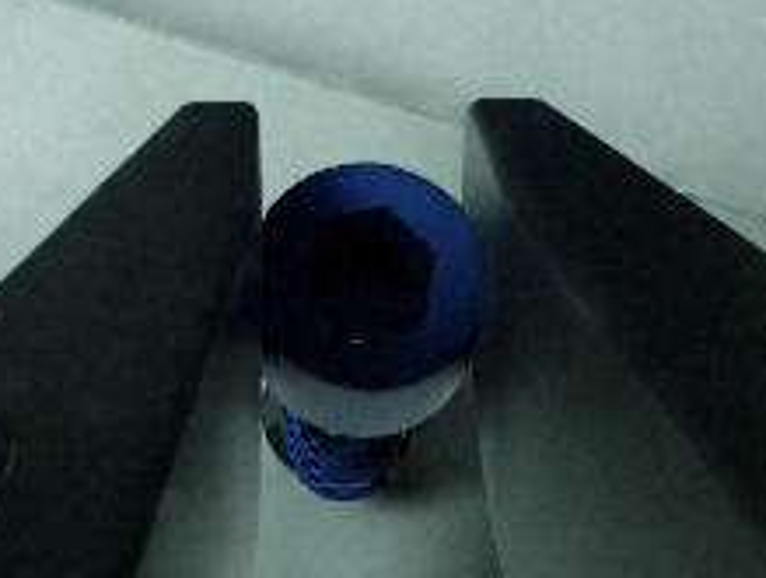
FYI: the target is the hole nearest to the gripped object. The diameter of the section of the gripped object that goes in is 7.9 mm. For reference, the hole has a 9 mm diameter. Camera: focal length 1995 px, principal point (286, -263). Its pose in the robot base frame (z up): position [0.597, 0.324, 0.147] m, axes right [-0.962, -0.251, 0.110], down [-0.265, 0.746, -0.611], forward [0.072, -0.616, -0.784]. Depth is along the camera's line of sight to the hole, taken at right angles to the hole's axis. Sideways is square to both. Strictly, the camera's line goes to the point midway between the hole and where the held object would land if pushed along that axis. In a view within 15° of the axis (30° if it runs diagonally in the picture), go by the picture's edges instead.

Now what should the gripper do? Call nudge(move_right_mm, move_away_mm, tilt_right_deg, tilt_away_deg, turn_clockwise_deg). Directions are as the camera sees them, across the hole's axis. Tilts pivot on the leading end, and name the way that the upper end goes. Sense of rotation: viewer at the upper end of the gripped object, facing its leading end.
nudge(-1.2, 2.0, 4, 4, 0)
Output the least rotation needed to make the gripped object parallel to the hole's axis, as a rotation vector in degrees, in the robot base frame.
[3, -4, 0]
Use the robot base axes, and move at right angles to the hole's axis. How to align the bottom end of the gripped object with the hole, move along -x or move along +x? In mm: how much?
1.0 mm +x
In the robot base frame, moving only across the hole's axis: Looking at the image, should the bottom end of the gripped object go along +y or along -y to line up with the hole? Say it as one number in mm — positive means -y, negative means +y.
2.2
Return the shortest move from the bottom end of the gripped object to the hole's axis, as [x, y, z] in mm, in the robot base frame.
[1.0, -2.2, 0.0]
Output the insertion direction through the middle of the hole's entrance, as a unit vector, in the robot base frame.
[0.00, 0.00, -1.00]
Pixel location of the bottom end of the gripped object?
(344, 435)
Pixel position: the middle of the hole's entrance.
(332, 411)
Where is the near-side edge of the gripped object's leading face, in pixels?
(321, 497)
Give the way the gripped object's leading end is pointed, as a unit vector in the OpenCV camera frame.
[-0.02, 0.59, 0.81]
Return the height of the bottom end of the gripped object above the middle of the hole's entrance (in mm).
2.4
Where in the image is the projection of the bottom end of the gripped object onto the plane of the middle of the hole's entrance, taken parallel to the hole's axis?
(339, 448)
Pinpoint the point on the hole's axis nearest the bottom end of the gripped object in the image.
(337, 398)
